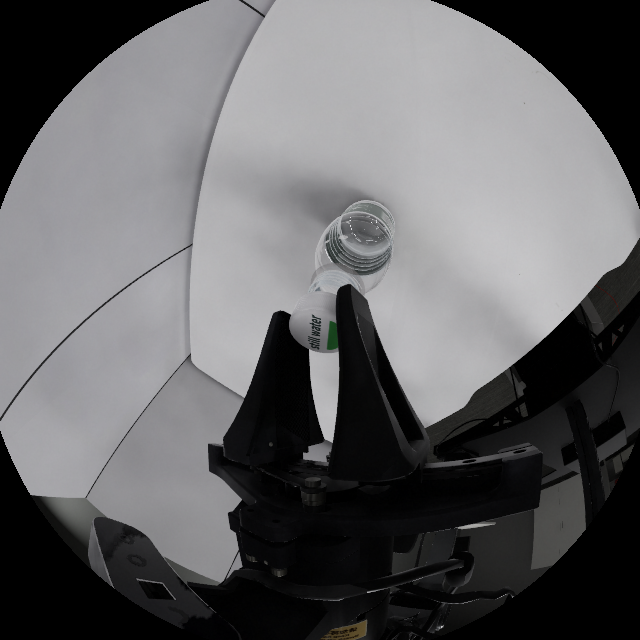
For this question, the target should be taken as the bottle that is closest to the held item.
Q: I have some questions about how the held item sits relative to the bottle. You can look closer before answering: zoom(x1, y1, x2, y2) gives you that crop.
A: zoom(260, 240, 370, 350)
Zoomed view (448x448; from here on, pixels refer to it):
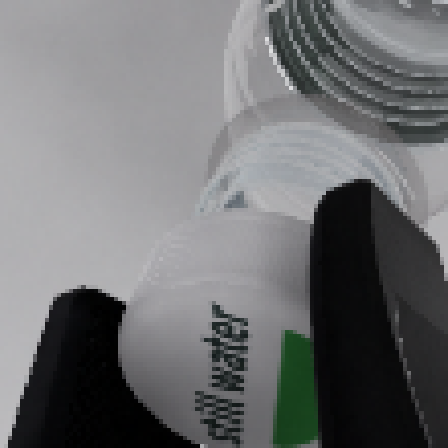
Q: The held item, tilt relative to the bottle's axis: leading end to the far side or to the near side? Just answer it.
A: near side
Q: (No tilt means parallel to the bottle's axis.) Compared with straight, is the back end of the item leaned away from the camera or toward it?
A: Away from the camera
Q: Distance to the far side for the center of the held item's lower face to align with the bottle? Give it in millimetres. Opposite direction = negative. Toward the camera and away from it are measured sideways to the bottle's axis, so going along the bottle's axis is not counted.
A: -2
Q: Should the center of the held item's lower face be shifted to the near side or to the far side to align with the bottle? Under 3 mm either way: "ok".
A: ok
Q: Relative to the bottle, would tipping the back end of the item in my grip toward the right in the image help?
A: No
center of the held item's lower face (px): (265, 310)
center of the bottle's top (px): (280, 266)
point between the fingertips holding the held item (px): (237, 286)
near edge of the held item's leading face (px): (310, 221)
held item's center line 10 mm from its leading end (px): (246, 368)
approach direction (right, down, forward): [0.30, -0.59, 0.75]
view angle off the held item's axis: 45 degrees
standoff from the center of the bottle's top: 6 mm
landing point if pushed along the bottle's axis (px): (278, 282)
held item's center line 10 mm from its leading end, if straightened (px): (240, 360)
